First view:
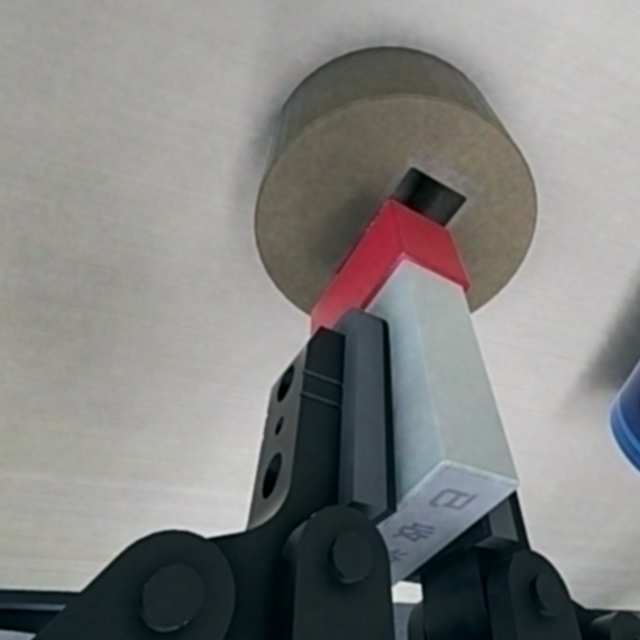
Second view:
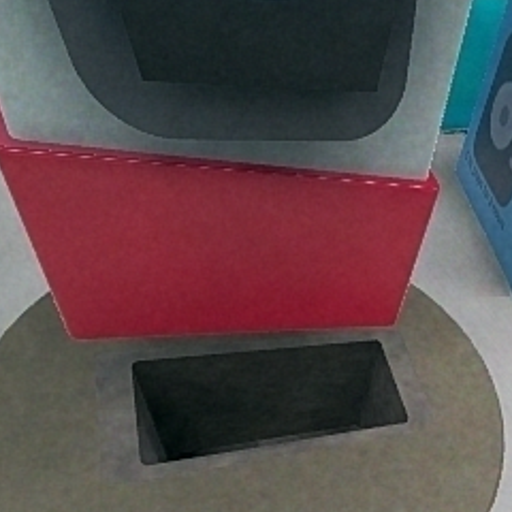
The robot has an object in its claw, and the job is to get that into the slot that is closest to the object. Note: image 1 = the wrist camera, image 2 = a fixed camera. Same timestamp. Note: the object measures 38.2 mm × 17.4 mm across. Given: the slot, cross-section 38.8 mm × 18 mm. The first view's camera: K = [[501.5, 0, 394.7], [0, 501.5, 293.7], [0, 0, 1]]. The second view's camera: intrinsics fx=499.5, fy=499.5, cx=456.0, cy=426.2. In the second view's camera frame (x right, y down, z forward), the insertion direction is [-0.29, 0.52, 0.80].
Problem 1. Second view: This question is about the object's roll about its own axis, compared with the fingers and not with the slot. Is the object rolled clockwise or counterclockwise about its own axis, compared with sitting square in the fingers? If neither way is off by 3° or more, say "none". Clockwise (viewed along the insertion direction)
none
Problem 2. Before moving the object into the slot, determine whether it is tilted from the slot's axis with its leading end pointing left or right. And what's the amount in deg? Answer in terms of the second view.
Left, 2.4°
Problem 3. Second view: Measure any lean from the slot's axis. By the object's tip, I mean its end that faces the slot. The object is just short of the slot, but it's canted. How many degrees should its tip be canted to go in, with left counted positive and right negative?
-2.4°
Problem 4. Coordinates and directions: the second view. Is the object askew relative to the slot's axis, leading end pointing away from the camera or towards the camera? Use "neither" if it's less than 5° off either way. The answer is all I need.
neither
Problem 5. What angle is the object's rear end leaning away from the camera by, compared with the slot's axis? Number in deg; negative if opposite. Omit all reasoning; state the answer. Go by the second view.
0.8
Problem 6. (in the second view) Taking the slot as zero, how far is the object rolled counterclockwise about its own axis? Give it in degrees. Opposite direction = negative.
-0.1
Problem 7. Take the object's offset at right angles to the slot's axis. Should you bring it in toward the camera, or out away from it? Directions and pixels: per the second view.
In toward the camera
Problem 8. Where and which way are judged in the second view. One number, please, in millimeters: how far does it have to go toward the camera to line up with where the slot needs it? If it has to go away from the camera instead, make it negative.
+5.9 mm
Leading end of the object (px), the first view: (377, 274)
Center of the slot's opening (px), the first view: (398, 238)
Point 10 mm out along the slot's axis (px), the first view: (402, 259)
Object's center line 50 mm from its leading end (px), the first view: (402, 447)
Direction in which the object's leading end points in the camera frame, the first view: [-0.11, -0.61, 0.79]
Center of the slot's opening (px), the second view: (278, 393)
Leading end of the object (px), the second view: (244, 284)
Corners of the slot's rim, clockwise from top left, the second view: (130, 361), (379, 339), (410, 422), (140, 466)
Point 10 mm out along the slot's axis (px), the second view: (278, 353)
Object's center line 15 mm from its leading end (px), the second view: (243, 180)
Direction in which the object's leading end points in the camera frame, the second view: [-0.32, 0.53, 0.78]
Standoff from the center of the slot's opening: 17.1 mm
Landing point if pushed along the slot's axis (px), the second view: (250, 363)
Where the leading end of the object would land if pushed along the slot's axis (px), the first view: (373, 236)
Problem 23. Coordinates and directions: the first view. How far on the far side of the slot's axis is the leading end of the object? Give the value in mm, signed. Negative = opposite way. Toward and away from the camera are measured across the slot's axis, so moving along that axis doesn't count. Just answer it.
-1.7
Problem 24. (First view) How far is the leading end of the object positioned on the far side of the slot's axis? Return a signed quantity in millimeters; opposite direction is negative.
-1.7
